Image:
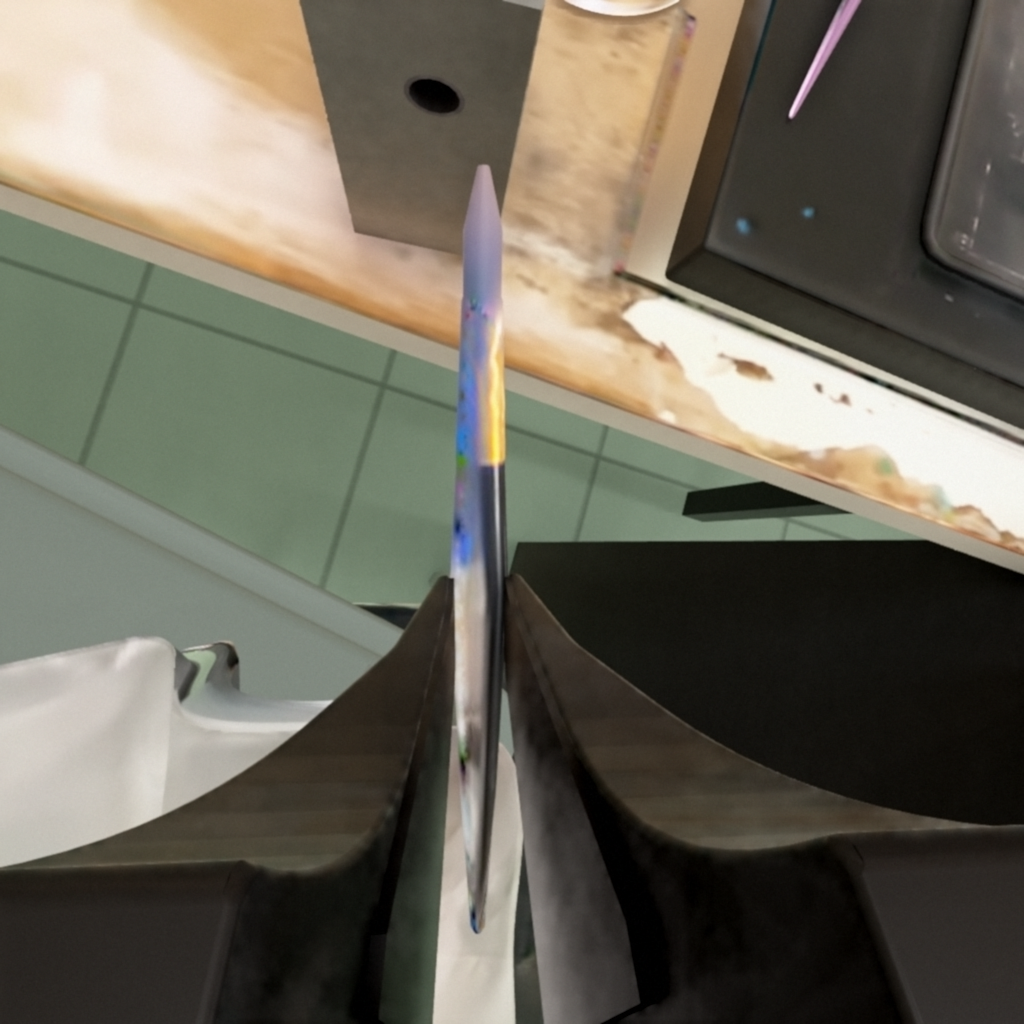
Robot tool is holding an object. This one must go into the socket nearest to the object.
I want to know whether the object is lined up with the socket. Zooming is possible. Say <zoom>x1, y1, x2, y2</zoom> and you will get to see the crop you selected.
<zoom>320, 30, 690, 400</zoom>
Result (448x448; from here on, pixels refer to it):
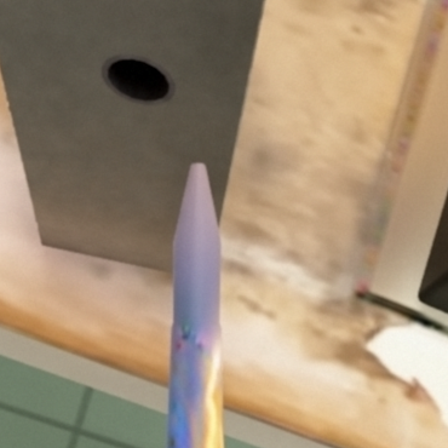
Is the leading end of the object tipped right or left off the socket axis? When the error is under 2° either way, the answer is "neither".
Left
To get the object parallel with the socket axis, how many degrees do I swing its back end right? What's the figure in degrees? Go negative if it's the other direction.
-11
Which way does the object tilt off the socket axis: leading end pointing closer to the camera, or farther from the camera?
Closer
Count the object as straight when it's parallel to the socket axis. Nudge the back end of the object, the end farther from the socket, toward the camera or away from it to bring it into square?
Toward the camera
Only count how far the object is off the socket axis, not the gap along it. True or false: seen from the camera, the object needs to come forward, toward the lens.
True
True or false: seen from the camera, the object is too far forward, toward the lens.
False
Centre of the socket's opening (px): (138, 80)
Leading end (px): (198, 165)
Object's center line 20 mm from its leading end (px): (196, 314)
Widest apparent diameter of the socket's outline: 65 px
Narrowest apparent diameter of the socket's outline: 38 px
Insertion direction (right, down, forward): [0.17, -0.98, 0.08]
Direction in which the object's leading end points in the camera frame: [0.02, -0.98, -0.18]
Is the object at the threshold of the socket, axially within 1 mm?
No
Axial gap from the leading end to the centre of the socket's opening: 9 mm
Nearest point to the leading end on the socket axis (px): (127, 140)
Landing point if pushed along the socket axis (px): (208, 106)
